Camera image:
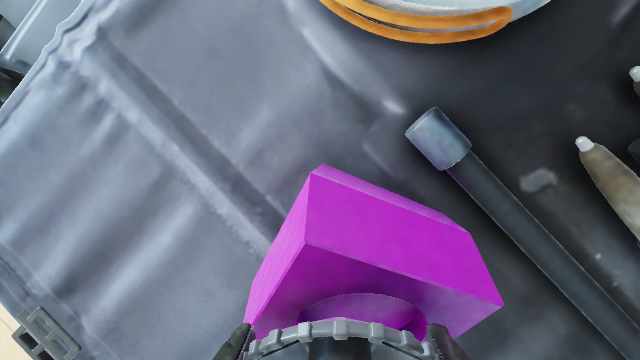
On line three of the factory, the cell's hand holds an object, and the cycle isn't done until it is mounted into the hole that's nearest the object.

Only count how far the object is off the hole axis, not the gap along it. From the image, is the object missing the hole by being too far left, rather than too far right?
Yes
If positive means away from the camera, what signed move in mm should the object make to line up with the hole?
+9.5 mm
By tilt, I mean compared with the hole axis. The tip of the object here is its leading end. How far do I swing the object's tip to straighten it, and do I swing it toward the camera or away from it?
2°, away from the camera
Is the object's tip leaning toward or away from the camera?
It's leaning toward the camera.
